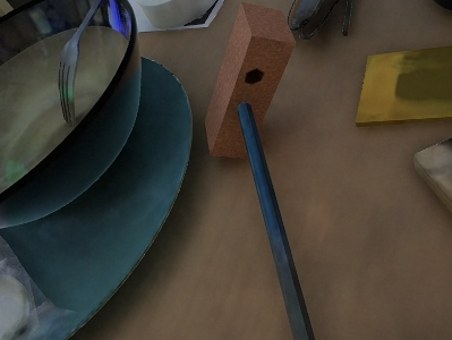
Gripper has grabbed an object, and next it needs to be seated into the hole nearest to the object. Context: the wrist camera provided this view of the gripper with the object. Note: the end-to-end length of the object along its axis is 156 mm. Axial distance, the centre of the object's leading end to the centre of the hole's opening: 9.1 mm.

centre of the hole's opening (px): [254, 76]

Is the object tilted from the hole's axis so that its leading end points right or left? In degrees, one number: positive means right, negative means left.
0

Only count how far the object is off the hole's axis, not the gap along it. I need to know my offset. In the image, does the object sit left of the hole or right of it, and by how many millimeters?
Left of it, 9.1 mm

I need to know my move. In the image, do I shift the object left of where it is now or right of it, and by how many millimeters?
Right of it, 9.1 mm
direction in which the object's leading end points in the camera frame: [-0.19, -0.82, 0.55]
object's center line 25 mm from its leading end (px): [253, 145]

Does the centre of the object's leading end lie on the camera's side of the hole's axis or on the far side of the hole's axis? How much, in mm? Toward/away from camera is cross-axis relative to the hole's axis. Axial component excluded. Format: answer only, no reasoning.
9.0 mm to the far side

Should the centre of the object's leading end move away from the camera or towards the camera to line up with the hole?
towards
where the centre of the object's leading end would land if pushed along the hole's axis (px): [240, 95]

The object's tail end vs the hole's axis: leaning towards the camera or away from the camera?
away
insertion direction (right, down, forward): [-0.17, -0.74, 0.65]
